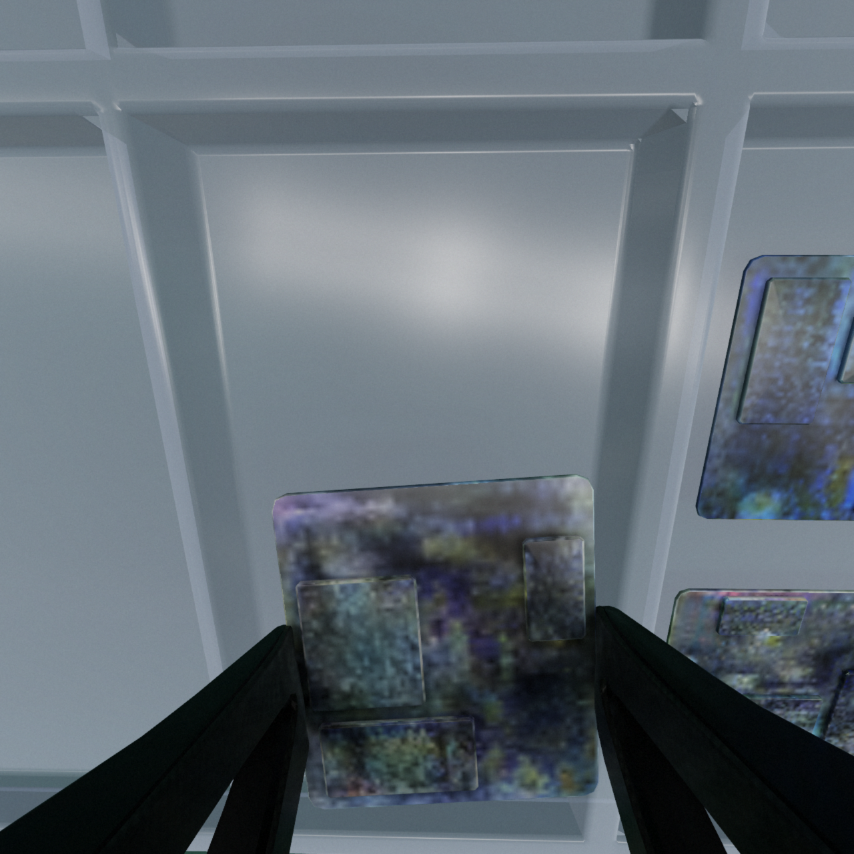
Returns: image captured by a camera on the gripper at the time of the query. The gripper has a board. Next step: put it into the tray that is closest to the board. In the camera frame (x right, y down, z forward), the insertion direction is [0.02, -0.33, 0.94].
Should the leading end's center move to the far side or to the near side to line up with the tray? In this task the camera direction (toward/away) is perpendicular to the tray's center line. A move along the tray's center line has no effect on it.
Near side

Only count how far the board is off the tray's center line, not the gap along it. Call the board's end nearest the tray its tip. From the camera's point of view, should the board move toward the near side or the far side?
Toward the near side.

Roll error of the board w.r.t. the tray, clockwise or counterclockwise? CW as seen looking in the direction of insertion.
Counterclockwise

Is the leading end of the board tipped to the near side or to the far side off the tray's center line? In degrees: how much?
Far side, 10°

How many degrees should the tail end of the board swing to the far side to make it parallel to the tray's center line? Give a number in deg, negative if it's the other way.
10

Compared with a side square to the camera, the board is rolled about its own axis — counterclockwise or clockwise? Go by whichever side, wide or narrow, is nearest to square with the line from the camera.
Counterclockwise
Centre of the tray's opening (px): [413, 570]
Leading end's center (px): [442, 649]
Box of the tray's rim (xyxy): [117, 99, 700, 842]
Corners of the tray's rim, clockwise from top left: [117, 106], [700, 99], [586, 842], [252, 834]
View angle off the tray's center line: 36°
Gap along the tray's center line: 14.5 mm
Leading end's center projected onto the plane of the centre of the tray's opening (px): [442, 599]
